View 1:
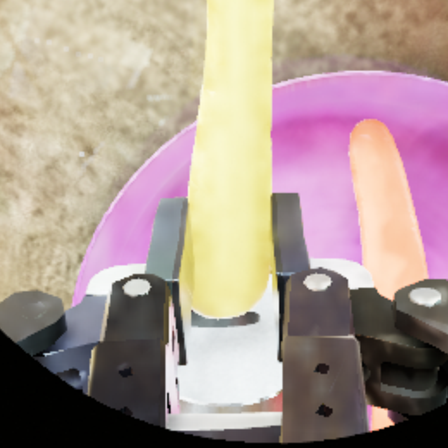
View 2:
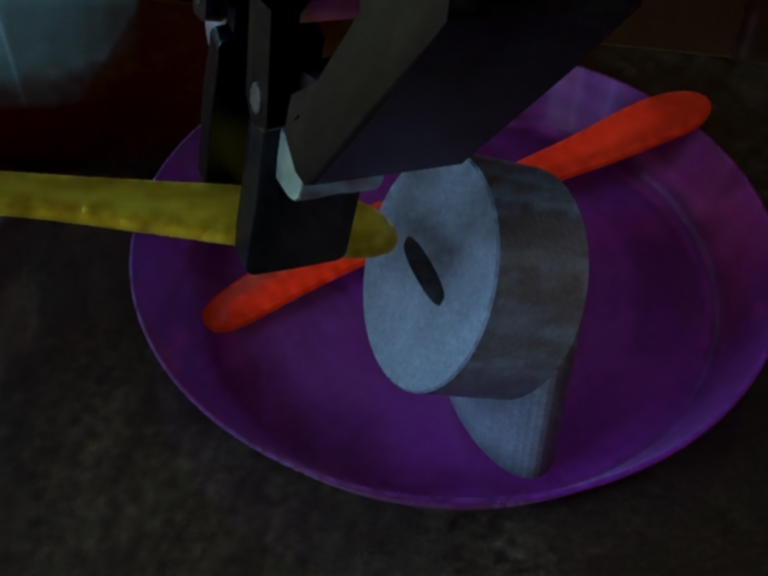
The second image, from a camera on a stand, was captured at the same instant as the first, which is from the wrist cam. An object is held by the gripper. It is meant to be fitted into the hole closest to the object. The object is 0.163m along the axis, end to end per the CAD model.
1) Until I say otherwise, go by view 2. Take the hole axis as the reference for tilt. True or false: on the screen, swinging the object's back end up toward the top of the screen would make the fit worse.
False
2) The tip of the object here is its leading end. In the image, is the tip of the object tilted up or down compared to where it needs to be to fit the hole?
up
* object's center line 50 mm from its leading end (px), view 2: (177, 213)
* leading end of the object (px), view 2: (392, 228)
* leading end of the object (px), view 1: (224, 316)
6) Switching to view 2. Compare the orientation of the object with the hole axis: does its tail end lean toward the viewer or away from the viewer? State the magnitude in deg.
toward, 1 degree
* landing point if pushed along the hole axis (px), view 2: (442, 237)
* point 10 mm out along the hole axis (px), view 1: (221, 295)
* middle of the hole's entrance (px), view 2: (423, 269)
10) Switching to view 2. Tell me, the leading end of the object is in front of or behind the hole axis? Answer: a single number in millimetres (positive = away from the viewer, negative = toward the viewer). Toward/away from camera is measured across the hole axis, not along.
-5.8
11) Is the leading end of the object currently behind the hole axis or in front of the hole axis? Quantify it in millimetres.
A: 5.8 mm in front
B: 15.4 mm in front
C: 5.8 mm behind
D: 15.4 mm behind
A
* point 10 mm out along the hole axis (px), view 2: (386, 264)
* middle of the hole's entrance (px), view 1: (219, 318)
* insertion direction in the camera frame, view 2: [0.86, 0.11, 0.50]
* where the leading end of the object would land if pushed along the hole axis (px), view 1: (220, 347)
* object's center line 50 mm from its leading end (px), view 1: (225, 163)
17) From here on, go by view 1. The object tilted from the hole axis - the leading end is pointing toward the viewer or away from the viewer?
toward
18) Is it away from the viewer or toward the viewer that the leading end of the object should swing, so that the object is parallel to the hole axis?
away
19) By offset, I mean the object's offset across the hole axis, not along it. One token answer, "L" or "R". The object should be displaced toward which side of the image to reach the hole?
L
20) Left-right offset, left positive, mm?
-1.3 mm
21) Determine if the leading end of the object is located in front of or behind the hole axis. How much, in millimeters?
in front, 9.9 mm
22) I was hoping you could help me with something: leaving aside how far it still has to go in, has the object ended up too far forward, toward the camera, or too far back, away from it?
forward
